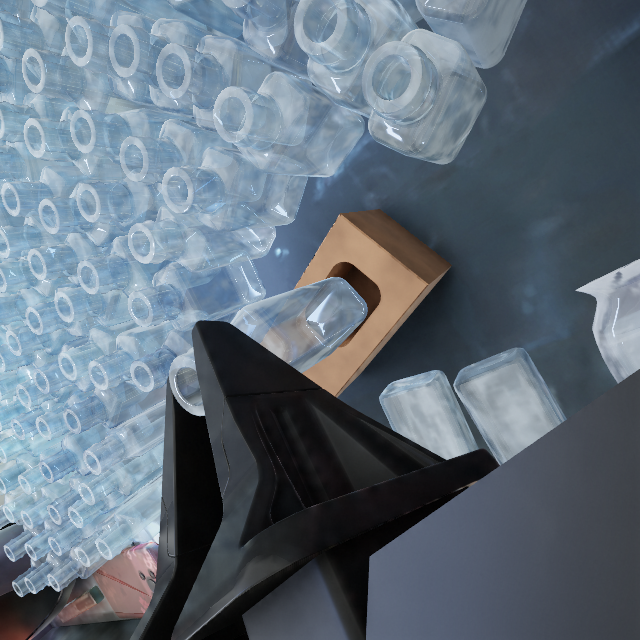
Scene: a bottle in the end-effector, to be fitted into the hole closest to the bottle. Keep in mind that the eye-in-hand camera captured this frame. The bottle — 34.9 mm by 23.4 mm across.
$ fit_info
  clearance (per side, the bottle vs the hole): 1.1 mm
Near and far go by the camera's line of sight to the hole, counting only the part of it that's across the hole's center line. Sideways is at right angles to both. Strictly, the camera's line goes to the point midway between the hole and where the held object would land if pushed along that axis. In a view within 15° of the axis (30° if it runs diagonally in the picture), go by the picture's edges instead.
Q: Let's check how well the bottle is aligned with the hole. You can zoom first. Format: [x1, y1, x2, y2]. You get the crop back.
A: [120, 160, 410, 450]
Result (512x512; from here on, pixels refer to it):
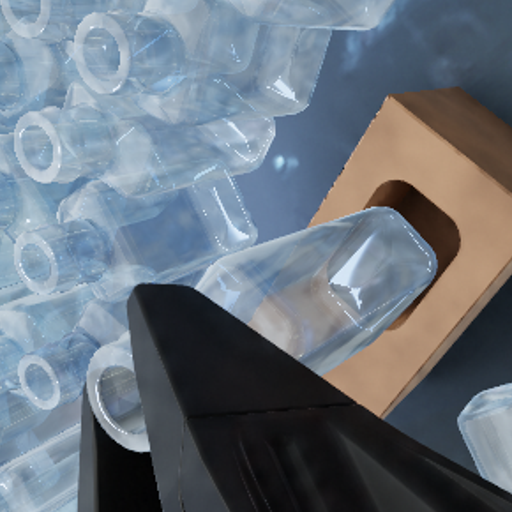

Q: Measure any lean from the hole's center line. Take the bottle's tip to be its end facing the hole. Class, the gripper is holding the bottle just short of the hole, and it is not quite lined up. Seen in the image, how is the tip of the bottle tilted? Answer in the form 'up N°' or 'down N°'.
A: down 2°

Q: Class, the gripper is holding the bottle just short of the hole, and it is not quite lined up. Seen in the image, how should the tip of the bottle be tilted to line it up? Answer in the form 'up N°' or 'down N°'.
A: up 2°

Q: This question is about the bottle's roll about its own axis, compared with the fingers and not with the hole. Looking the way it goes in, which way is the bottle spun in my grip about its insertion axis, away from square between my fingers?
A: Clockwise

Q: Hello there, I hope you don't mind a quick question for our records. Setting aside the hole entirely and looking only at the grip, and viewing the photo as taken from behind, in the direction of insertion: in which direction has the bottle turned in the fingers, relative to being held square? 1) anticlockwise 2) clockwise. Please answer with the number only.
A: 2

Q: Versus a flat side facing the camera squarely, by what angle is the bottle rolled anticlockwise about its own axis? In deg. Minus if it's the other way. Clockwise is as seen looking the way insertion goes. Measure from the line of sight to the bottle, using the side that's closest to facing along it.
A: 19

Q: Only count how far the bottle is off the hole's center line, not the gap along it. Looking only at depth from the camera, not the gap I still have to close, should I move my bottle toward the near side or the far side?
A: Toward the near side.

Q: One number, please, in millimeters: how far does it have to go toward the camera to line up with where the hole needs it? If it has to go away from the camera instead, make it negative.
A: +4.4 mm

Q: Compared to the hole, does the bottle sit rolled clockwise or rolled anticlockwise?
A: Clockwise

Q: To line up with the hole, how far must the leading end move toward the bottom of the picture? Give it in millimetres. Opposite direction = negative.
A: -1.9

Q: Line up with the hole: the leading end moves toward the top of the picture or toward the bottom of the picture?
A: Up

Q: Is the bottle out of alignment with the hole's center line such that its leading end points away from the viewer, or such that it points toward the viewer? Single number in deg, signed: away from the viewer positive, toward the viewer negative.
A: -1

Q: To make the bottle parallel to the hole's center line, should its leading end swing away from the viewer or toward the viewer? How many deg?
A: Away, 1°

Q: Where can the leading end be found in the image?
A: (376, 274)

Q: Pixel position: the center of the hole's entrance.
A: (390, 258)

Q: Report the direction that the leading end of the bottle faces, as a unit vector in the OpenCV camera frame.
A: [0.51, -0.25, 0.83]

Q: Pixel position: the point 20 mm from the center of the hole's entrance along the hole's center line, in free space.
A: (352, 279)

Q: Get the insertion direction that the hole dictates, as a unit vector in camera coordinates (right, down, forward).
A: [0.47, -0.27, 0.84]

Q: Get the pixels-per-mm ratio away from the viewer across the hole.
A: 3.5

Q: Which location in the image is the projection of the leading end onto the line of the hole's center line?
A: (385, 260)

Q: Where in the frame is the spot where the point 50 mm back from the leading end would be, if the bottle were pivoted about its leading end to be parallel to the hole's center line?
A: (260, 344)

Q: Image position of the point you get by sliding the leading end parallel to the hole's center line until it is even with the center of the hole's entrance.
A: (380, 272)

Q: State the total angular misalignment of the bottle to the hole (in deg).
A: 3°

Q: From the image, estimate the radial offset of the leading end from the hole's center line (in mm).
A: 4.7 mm
